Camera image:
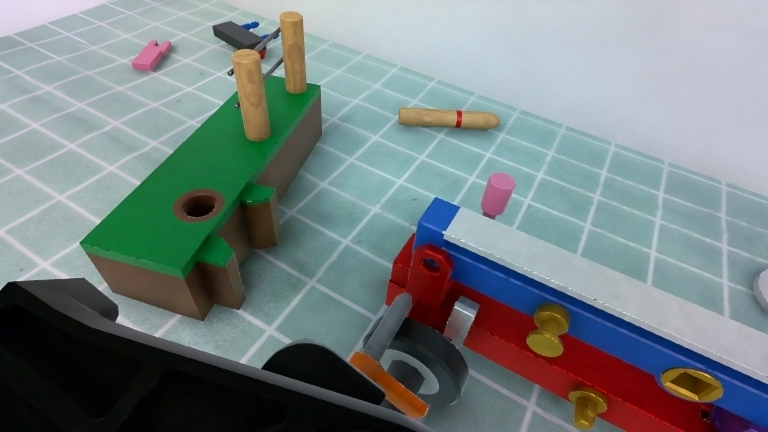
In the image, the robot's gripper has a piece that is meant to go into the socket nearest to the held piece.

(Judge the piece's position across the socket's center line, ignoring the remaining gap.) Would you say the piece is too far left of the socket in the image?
Yes

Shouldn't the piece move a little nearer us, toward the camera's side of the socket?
Yes

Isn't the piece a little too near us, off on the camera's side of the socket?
No

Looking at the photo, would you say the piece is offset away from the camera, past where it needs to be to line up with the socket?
Yes
